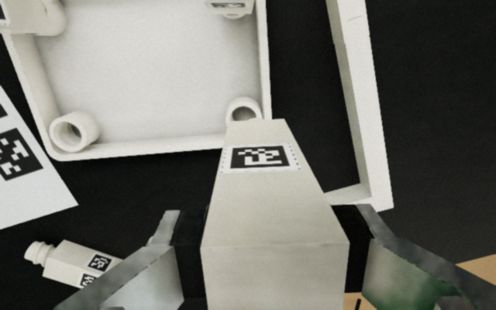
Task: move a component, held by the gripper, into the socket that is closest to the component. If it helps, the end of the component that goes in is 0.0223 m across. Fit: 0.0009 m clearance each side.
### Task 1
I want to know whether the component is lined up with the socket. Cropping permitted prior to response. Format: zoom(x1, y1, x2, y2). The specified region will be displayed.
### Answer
zoom(180, 70, 320, 210)
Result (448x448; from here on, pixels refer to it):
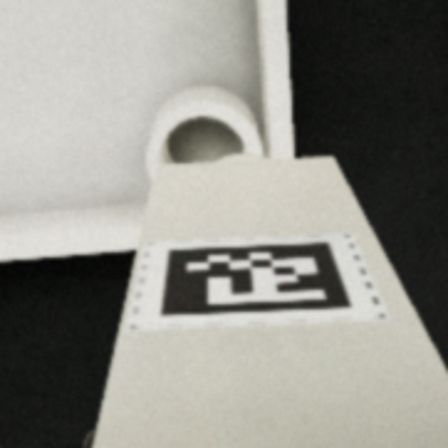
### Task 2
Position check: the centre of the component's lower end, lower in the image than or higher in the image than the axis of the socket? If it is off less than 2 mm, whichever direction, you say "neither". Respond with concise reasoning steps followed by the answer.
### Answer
Leading end at (242, 200), socket at (203, 159)
Gap along the axis ≈ 69.4 mm
Pushed straight in, it lands at (233, 126)
Its miss has a component of 33.6 px toward the top of the picture
Scale that way ≈ 3.56 px/mm
Offset = 33.6 / 3.56 = 9.4 mm
Answer: Higher
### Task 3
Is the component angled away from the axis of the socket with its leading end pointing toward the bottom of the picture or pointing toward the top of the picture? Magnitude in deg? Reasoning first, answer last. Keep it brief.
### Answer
Leading end at (242, 200)
50 mm back along its center line: (254, 299)
If it were straight, that would be at (254, 300)
The difference has a component of 0.8 px toward the top of the picture
At about 6.19 px/mm, that's 0.8 / 6.19 = 0.1 mm
Its tail end leans asin(0.1 / 50) = 0° that way
Answer: 0°
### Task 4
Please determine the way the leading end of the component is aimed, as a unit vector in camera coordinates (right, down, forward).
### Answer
[-0.01, -0.37, 0.93]
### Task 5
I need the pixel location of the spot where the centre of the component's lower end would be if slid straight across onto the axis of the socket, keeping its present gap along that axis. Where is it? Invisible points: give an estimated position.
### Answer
(201, 245)
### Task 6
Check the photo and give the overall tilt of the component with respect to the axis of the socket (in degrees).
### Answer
0°
